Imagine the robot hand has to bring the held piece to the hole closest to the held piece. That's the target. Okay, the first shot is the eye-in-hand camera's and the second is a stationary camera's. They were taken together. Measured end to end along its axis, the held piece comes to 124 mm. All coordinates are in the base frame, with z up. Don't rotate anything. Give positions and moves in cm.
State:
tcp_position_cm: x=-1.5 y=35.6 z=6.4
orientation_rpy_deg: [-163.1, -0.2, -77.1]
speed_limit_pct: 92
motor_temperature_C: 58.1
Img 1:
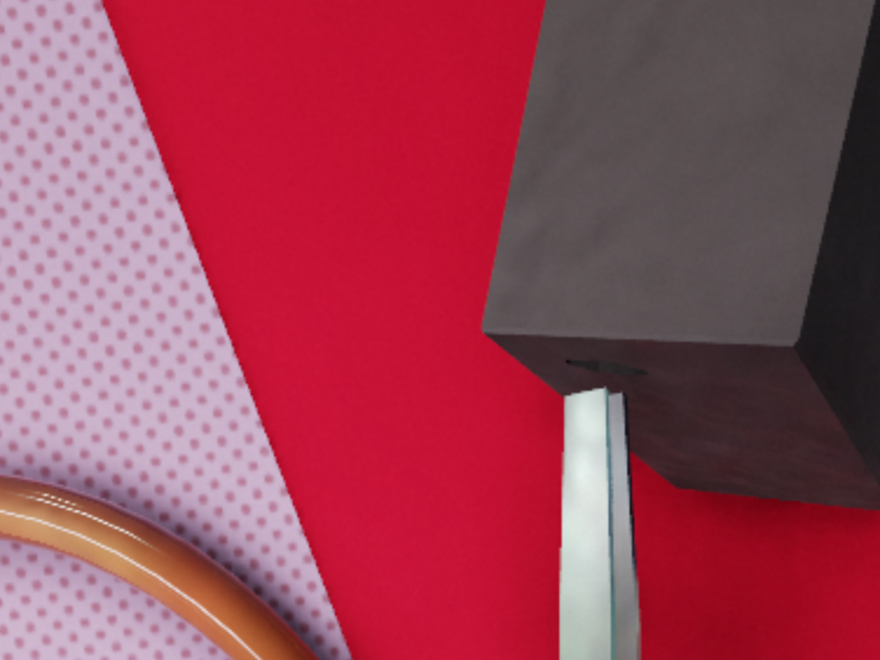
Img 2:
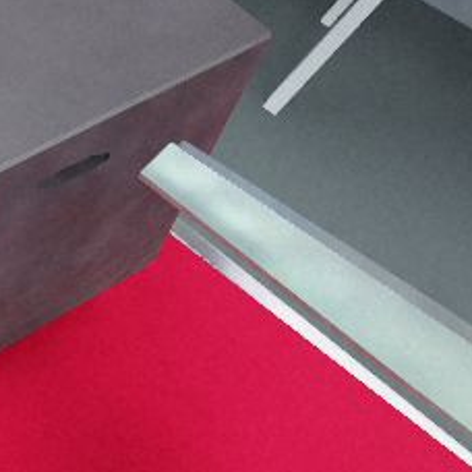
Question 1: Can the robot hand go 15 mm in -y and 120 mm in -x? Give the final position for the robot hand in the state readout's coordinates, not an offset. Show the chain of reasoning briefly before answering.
Now at x=-1.5 y=35.6 z=6.4
Move by x=-12.0 y=-1.5 z=0.0
x: -1.5 - 12.0 = -13.5
y: 35.6 - 1.5 = 34.1
z: 6.4 + 0.0 = 6.4
So: x=-13.5 y=34.1 z=6.4
